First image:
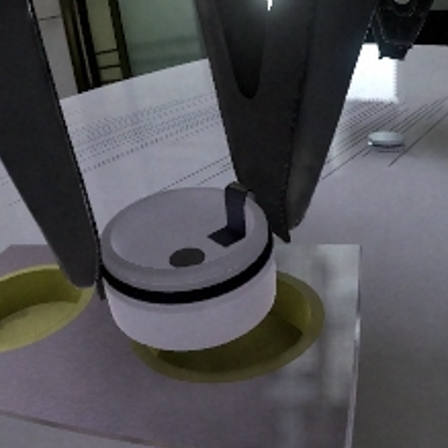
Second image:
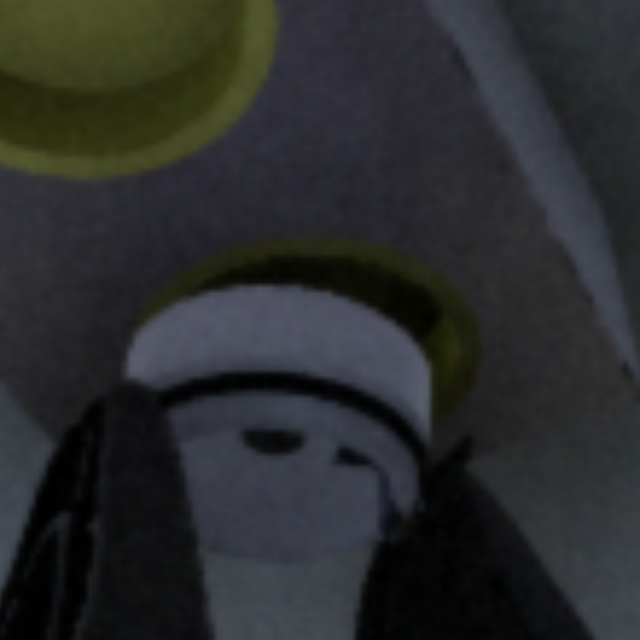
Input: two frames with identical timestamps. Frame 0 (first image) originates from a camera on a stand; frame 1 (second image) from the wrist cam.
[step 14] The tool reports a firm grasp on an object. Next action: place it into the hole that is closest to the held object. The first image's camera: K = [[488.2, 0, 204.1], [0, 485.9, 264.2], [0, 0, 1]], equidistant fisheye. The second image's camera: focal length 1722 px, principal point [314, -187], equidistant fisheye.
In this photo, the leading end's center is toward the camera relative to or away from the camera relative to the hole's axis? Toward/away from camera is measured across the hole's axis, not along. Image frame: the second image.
toward
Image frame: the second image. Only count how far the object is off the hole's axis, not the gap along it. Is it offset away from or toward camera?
Toward
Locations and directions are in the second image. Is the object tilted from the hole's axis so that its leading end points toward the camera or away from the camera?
toward
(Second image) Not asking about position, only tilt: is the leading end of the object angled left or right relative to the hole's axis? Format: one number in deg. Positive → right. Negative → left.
4.3
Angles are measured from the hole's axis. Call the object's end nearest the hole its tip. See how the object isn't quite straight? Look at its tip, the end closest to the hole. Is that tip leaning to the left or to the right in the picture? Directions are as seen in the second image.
Right
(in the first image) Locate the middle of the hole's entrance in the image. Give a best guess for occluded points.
[225, 316]
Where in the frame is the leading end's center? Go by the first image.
[192, 292]
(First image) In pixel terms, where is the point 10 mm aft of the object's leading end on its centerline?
[184, 242]
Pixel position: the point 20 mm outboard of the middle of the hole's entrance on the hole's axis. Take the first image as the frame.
[208, 205]
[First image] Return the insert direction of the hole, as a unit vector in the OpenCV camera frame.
[0.15, 0.87, 0.47]
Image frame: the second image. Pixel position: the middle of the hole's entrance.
[307, 360]
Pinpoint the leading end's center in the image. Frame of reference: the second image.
[278, 373]
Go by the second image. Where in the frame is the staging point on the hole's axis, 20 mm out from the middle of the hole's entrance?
[313, 530]
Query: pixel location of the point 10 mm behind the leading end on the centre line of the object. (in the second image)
[271, 466]
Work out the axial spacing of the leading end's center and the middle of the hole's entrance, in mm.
5.0 mm
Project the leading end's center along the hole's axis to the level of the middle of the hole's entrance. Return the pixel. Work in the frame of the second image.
[277, 332]
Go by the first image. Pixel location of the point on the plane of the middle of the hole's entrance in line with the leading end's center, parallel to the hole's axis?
[197, 317]
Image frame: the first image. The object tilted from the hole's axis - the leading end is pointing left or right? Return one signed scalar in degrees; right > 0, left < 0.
-1.5
